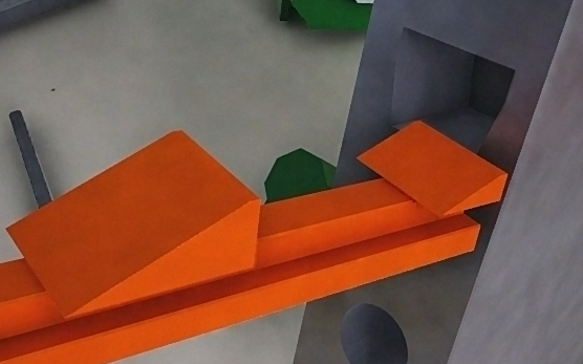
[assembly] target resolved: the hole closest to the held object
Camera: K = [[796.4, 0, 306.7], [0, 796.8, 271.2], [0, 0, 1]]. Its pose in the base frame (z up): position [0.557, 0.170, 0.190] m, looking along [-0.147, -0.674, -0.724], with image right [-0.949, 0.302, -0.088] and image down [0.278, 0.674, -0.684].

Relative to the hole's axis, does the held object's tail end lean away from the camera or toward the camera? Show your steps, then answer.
If it were straight, the held object would be seen about 34° from end-on
It's seen about 47° from end-on
Its tail end leans 47 - 34 = 13° away from the camera, so its leading end points toward the camera
So: away
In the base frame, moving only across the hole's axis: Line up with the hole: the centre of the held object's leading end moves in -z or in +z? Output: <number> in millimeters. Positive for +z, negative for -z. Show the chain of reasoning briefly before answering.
Move down in the image ≈ -14.5 mm, along [-0.01, 0.66, -0.76]
Move away from the camera ≈ 0.0 mm, along [0.59, -0.61, -0.54]
z: -14.5 × -0.76 + 0.0 × -0.54 = 11.0 mm
So: 11.0
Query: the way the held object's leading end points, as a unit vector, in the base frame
[-0.92, -0.27, -0.29]
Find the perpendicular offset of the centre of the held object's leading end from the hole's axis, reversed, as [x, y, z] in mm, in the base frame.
[0.1, -9.5, 11.0]
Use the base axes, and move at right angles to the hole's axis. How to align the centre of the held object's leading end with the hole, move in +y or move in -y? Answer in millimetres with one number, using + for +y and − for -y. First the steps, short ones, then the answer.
Move down in the image ≈ -14.5 mm, along [-0.01, 0.66, -0.76]
Move away from the camera ≈ 0.0 mm, along [0.59, -0.61, -0.54]
y: -14.5 × 0.66 + 0.0 × -0.61 = -9.6 mm
So: -9.6
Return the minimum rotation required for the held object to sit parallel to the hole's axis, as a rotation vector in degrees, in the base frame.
[-2, -6, 11]
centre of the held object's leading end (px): (451, 187)
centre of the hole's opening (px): (442, 97)
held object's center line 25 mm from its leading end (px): (327, 218)
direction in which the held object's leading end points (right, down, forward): [0.82, -0.23, 0.53]
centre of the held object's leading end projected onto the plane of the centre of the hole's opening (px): (464, 182)
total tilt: 13°
